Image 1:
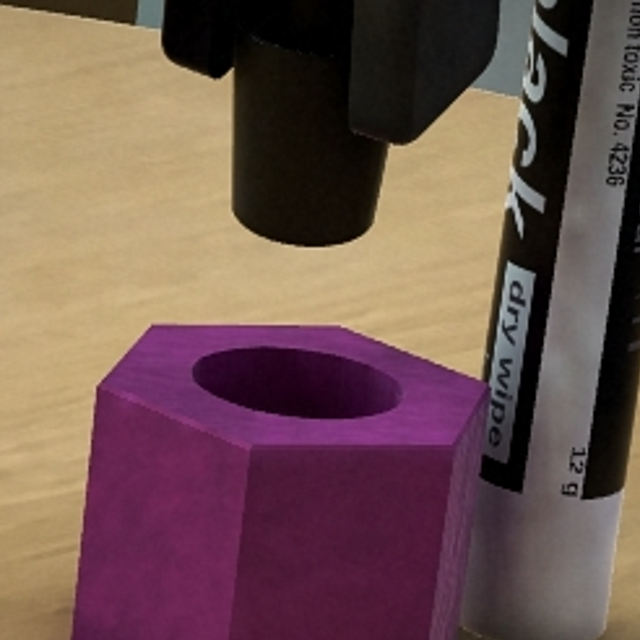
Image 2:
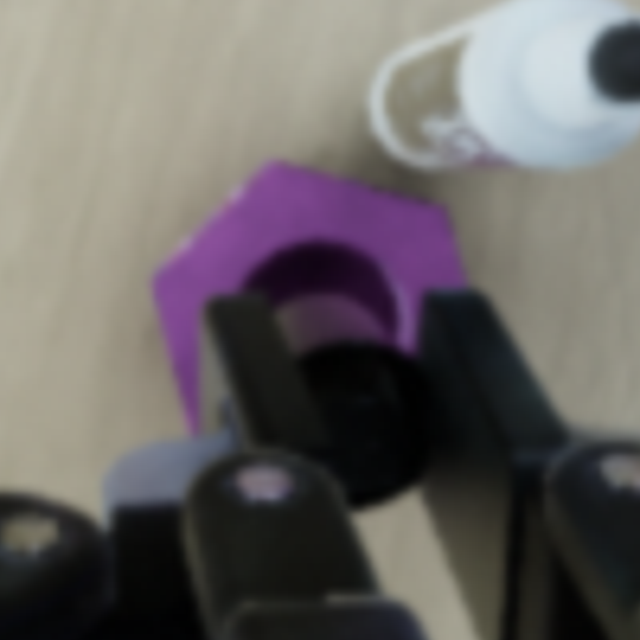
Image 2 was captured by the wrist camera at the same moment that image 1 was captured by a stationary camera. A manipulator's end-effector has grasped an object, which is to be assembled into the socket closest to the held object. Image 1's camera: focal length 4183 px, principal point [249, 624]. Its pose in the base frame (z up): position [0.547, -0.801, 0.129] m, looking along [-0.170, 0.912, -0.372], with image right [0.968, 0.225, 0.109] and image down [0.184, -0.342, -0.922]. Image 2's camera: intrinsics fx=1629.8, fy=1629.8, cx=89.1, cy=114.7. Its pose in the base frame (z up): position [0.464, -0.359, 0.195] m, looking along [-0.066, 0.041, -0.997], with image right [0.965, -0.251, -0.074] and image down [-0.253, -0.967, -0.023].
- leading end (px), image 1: [302, 213]
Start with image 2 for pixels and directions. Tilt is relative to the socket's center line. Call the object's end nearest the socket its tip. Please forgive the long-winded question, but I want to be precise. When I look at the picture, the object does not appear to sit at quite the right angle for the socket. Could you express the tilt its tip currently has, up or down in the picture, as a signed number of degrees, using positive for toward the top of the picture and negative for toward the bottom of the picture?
+11°
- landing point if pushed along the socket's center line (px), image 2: [309, 338]
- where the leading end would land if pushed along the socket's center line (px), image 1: [282, 381]
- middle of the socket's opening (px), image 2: [320, 330]
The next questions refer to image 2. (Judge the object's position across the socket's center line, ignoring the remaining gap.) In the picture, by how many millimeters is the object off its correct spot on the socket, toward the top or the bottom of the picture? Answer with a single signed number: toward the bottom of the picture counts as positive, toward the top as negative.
+1.0 mm
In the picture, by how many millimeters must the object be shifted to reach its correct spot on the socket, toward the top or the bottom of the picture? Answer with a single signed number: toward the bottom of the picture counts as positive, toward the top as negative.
-1.0 mm
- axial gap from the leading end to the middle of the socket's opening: 18.7 mm
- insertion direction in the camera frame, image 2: [0.07, 0.02, 1.00]
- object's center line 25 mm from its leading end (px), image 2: [356, 436]
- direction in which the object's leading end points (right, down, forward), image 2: [-0.01, -0.17, 0.99]
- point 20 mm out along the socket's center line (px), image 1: [319, 202]
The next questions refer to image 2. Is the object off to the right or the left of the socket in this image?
The left
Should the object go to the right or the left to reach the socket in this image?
The right
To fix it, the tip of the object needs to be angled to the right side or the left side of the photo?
It needs to be angled to the right side.
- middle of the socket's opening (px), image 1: [297, 382]
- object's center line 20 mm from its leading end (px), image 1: [321, 41]
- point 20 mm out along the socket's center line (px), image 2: [332, 350]
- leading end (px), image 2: [319, 356]
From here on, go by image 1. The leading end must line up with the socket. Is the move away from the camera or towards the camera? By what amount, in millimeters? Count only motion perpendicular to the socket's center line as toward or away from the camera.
away, 0.3 mm
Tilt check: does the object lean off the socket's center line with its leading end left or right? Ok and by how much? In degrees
right, 1°
